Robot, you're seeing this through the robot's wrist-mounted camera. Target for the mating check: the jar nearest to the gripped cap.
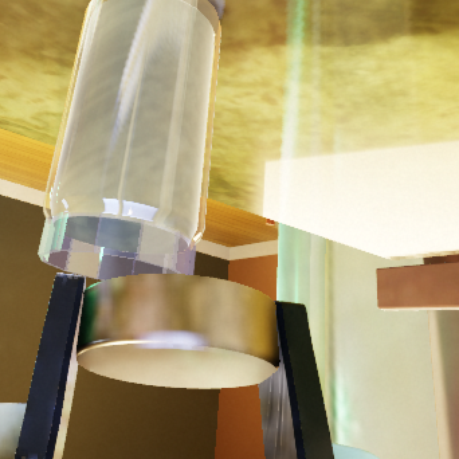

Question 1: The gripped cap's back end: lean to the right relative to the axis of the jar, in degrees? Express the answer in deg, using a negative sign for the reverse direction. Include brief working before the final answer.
Leading end at (176, 308)
10 mm back along its center line: (175, 354)
If it were straight, that would be at (170, 355)
The difference has a component of 3.7 px to the right
At about 4.58 px/mm, that's 3.7 / 4.58 = 0.8 mm
Its back end leans asin(0.8 / 10) = 5° that way, so its leading end points to the left
=> +5
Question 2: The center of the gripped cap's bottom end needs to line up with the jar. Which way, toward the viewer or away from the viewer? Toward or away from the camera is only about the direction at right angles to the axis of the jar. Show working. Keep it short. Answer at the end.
Leading end at (176, 308), jar at (114, 271)
Gap along the axis ≈ 7.1 mm
Pushed straight on, it lands at (179, 276)
Its miss has a component of 5.2 px toward the viewer
Scale that way ≈ 0.68 px/mm
Offset = 5.2 / 0.68 = 7.6 mm
=> away
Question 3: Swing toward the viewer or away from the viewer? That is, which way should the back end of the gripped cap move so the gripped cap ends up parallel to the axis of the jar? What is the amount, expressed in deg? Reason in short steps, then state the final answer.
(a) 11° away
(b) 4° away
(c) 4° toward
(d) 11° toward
If it were straight, the gripped cap would be seen about 84° from end-on
It's seen about 73° from end-on
Its back end leans 84 - 73 = 11° toward the viewer, so its leading end points away from the viewer
=> a
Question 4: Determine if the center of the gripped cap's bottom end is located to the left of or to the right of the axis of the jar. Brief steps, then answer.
Leading end at (176, 308), jar at (114, 271)
Gap along the axis ≈ 7.1 mm
Pushed straight on, it lands at (179, 276)
Its miss has a component of 65.1 px to the right
Scale that way ≈ 4.13 px/mm
Offset = 65.1 / 4.13 = 15.8 mm
=> right
